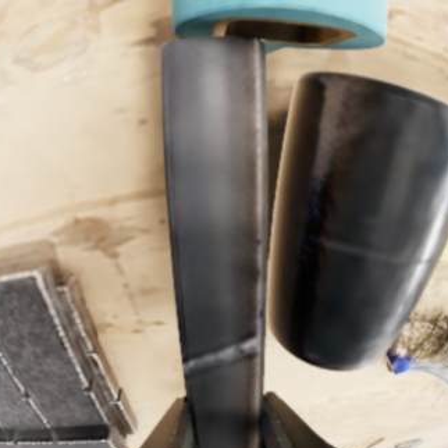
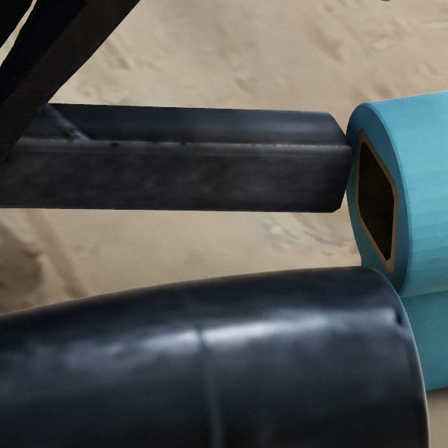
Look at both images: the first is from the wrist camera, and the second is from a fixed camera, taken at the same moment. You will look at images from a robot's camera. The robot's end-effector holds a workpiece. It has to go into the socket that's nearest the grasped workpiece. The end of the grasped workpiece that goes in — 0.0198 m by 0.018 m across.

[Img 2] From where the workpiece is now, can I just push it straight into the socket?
No. Swing the workpiece's tail end 9 deg toward the bottom of the picture and 7 deg further from the camera, pivoting on its leading end. Shift the workpiece 10 mm toward the bottom of the picture and 10 mm nearer to the camera. Then guide it straight in.
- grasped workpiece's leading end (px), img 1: (212, 49)
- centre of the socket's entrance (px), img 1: (279, 32)
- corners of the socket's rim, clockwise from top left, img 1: (229, 19), (349, 33), (315, 44), (222, 38)
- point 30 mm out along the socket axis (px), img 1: (275, 156)
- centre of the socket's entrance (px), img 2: (375, 201)
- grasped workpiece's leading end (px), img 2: (335, 162)
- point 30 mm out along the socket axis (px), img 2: (248, 221)
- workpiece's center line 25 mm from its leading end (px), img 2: (233, 160)
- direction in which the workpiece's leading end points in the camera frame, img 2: [0.91, 0.00, 0.40]
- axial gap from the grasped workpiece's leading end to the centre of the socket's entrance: 5 mm
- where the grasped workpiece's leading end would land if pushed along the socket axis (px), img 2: (355, 159)
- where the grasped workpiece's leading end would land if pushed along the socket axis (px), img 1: (212, 28)
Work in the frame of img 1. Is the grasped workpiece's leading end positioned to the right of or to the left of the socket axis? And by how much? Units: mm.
14 mm left
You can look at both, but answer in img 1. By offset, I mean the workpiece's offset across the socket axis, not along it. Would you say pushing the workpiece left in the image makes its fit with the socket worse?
Yes
